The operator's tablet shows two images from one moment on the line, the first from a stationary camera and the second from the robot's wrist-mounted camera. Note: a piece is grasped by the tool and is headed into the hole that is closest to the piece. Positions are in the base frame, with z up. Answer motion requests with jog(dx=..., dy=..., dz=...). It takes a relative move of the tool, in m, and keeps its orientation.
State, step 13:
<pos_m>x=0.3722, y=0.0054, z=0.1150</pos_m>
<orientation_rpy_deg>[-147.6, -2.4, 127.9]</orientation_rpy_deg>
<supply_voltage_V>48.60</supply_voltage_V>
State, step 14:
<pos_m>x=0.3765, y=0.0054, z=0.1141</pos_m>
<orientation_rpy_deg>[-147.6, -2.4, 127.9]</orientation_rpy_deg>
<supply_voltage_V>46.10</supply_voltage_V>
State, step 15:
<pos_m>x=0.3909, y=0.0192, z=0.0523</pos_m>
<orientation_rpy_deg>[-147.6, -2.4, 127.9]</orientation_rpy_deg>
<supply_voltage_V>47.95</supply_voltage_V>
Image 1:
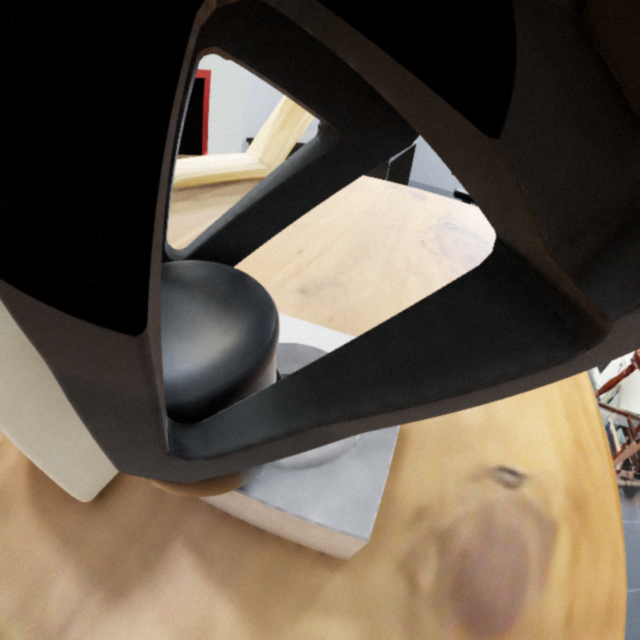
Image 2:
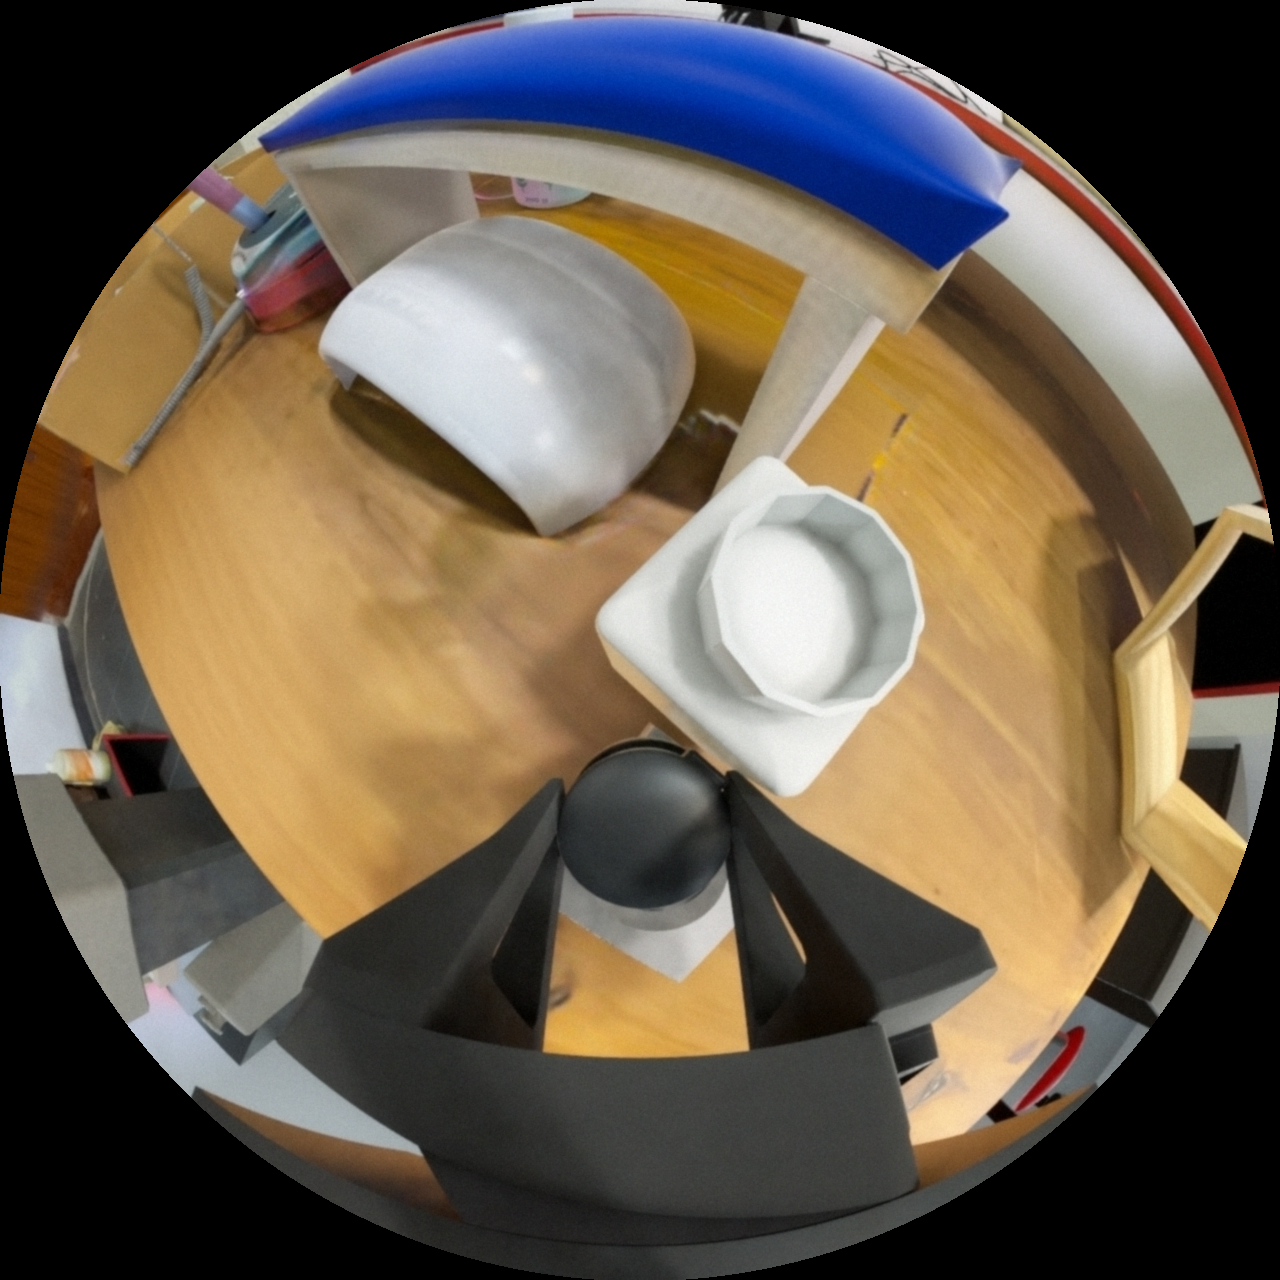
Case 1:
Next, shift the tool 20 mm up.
jog(dx=0.0000, dy=0.0000, dz=0.0200)
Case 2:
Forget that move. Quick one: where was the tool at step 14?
x=0.3765, y=0.0054, z=0.1141
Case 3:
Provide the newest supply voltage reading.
47.95 V
